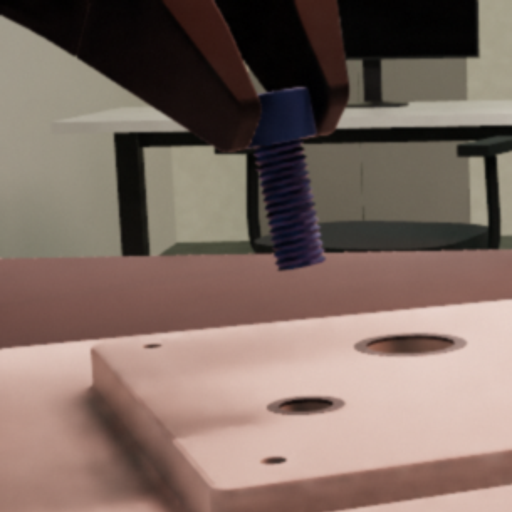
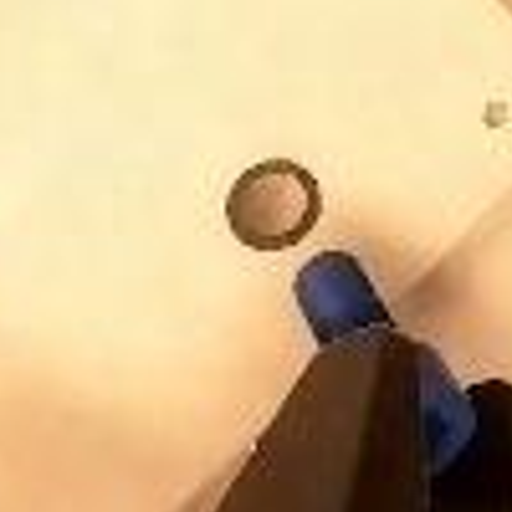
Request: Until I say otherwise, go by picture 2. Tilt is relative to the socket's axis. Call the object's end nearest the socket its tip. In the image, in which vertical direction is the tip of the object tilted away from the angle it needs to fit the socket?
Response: Up
